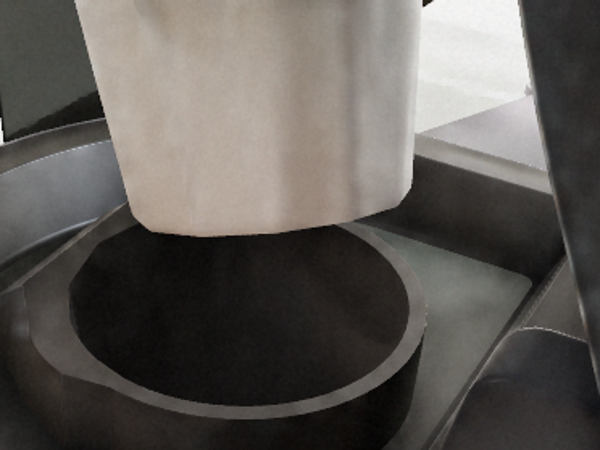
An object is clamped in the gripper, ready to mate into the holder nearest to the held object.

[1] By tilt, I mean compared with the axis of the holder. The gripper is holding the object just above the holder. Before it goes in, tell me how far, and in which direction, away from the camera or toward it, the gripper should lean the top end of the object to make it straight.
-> 20 degrees, toward the camera
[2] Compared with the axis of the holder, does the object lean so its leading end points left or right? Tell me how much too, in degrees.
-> right, 8°
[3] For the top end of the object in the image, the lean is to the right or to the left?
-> left
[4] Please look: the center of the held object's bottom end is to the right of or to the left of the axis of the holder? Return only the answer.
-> right
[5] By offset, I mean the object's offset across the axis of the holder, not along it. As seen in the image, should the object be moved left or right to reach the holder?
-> Left
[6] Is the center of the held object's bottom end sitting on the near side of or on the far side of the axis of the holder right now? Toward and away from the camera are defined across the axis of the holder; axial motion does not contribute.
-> far side
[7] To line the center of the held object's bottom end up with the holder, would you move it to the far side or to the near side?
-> near side
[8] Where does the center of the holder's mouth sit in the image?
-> (239, 296)
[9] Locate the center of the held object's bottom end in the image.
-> (272, 207)
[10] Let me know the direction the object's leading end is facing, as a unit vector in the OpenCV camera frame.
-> [0.09, 0.91, 0.39]
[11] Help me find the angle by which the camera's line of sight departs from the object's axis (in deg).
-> 80°
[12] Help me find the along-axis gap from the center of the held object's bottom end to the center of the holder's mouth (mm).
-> 9 mm
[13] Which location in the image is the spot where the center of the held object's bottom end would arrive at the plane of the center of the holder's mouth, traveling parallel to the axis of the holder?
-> (269, 265)
